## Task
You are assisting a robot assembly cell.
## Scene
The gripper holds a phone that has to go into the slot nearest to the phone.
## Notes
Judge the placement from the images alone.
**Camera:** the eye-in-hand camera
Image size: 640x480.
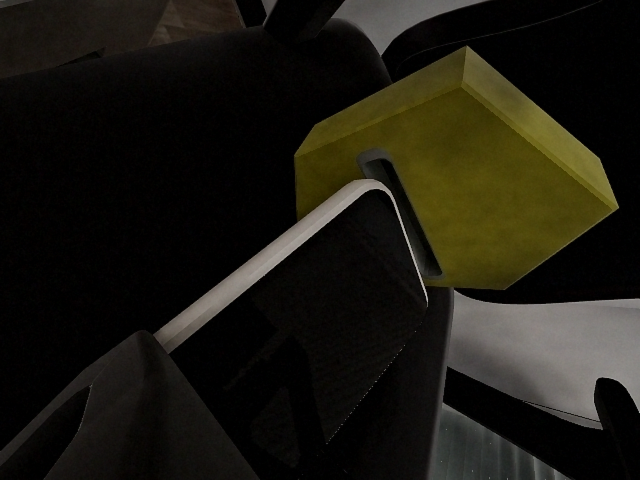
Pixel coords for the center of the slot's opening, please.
(409, 230)
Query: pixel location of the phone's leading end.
(405, 248)
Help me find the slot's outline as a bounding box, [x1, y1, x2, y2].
[365, 158, 441, 275]
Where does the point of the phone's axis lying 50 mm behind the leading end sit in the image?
(323, 333)
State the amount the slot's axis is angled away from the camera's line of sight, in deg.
51 degrees
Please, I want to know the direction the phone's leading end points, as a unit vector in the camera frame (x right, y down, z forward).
[0.72, -0.61, 0.33]
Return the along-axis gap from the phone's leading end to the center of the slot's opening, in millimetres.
10.7 mm
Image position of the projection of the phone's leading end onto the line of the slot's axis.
(405, 248)
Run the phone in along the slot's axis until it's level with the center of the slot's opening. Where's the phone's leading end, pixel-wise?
(409, 229)
